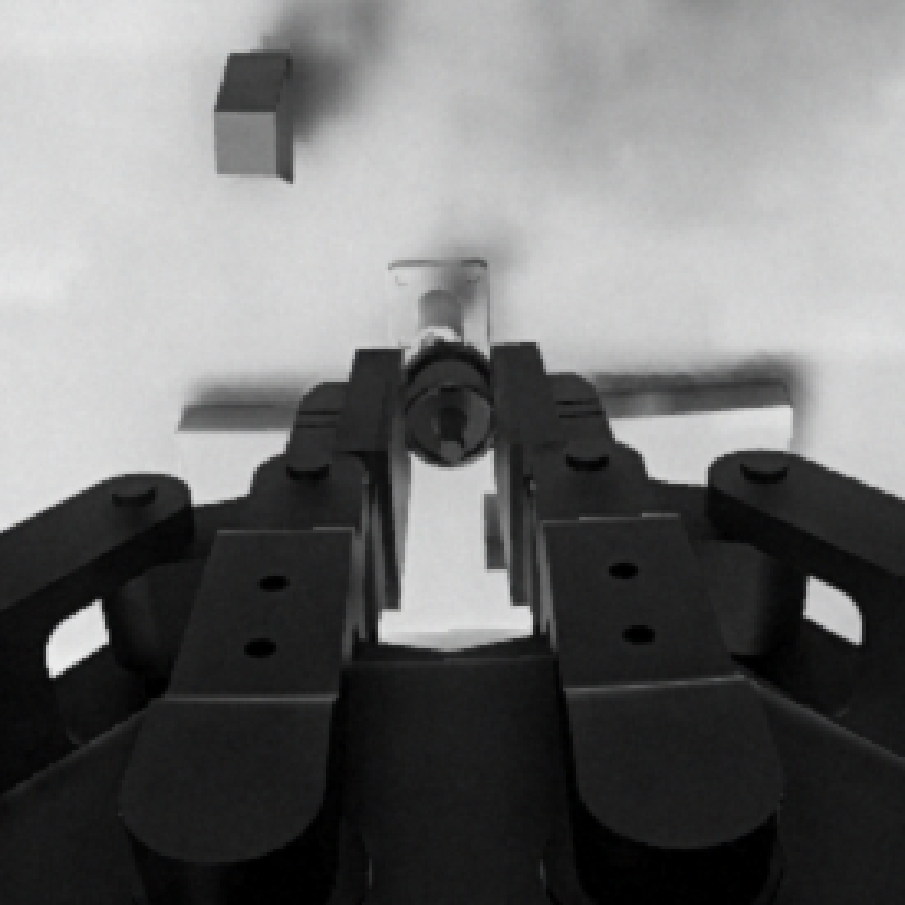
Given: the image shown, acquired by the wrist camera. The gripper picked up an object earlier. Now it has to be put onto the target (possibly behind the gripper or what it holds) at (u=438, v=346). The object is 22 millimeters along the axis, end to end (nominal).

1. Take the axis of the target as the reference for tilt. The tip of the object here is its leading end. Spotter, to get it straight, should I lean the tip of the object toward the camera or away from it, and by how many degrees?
Toward the camera, 4.3°
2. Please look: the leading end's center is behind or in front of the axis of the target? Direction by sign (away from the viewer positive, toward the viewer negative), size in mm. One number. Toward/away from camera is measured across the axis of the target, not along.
-2
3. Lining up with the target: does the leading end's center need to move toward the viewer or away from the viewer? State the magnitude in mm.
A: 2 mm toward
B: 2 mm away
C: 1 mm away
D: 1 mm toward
B
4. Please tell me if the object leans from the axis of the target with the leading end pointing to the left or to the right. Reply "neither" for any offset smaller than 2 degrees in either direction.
neither
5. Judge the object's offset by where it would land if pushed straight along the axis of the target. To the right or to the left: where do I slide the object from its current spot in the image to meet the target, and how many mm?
To the left, 2 mm
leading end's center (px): (448, 384)
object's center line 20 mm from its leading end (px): (450, 444)
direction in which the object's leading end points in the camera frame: [-0.02, -0.22, 0.97]
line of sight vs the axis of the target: 26.1 degrees
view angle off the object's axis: 23.8 degrees
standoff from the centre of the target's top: 17 mm
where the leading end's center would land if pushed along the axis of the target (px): (448, 336)
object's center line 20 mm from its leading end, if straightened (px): (449, 453)
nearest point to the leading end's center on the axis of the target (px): (438, 395)
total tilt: 4.3 degrees
